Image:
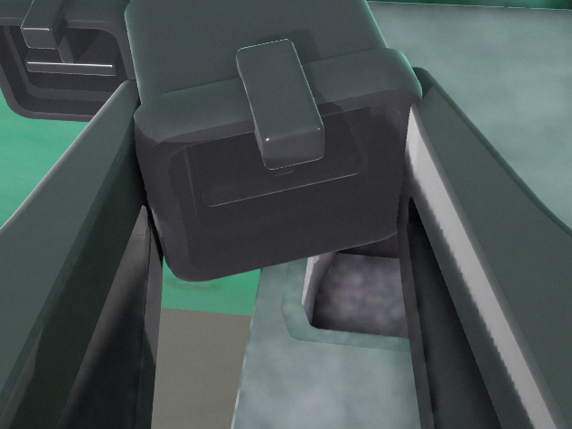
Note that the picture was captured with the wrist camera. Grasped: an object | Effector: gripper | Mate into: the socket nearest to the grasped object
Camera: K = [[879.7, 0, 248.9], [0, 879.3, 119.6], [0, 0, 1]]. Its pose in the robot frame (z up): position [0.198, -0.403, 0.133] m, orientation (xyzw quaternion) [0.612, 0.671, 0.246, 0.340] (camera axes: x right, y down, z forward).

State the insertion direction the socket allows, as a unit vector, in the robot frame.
[0.99, 0.11, 0.00]
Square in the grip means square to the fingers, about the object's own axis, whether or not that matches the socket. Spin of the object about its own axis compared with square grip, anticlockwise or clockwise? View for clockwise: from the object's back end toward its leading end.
anticlockwise
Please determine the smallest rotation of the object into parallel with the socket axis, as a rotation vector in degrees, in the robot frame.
[0, -1, 1]
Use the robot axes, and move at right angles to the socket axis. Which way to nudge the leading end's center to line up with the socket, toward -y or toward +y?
+y
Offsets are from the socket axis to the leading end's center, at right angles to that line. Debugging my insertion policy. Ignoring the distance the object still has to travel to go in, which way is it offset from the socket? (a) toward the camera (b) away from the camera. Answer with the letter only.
a
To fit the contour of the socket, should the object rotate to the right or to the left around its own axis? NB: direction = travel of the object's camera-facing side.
left
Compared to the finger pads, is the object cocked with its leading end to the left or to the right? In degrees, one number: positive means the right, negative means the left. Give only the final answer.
1
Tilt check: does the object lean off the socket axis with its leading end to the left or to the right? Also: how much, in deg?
1 degree left
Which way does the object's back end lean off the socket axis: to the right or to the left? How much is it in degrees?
1 degree right
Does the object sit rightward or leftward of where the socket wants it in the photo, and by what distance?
Leftward, 20 mm
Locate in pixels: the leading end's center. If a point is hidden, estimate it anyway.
(272, 192)
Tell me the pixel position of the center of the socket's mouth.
(419, 264)
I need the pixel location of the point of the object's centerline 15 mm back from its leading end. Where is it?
(265, 117)
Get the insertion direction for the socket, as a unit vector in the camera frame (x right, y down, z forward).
[0.09, 0.66, 0.74]
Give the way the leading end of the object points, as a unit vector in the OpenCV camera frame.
[0.07, 0.65, 0.75]
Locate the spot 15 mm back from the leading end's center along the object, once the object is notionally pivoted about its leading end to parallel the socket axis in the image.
(263, 115)
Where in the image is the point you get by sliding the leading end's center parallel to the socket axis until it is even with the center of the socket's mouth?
(282, 280)
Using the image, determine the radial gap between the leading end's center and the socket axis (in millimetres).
20
